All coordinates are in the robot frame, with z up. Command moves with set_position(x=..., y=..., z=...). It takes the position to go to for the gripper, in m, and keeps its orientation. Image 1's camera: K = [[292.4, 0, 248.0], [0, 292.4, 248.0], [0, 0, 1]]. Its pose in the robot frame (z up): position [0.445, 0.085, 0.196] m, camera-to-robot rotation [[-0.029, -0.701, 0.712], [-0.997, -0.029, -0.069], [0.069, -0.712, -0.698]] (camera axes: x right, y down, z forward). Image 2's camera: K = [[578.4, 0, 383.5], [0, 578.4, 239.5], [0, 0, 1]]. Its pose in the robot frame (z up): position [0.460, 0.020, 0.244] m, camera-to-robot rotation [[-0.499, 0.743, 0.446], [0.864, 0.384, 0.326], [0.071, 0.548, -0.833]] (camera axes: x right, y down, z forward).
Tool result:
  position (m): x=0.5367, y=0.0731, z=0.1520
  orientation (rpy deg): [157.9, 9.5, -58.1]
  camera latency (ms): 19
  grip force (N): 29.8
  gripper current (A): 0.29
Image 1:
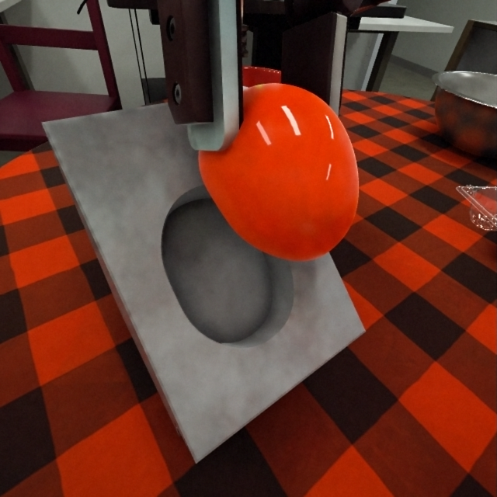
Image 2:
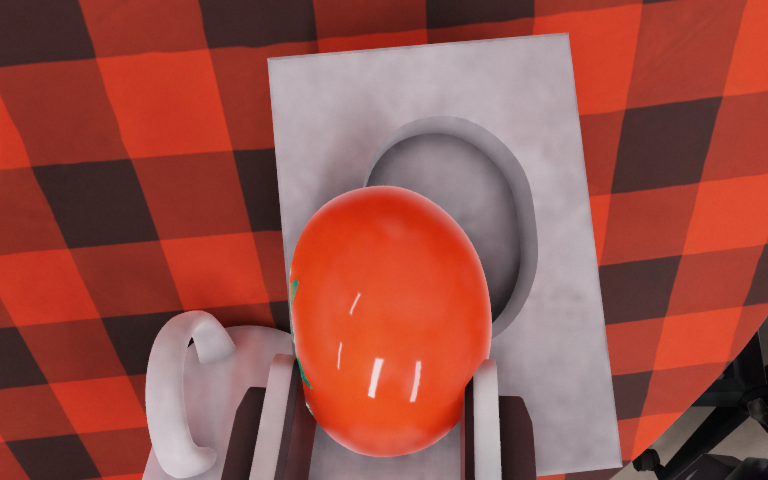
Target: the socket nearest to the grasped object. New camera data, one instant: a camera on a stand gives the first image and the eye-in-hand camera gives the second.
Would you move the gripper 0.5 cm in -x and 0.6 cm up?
set_position(x=0.5317, y=0.0731, z=0.1580)
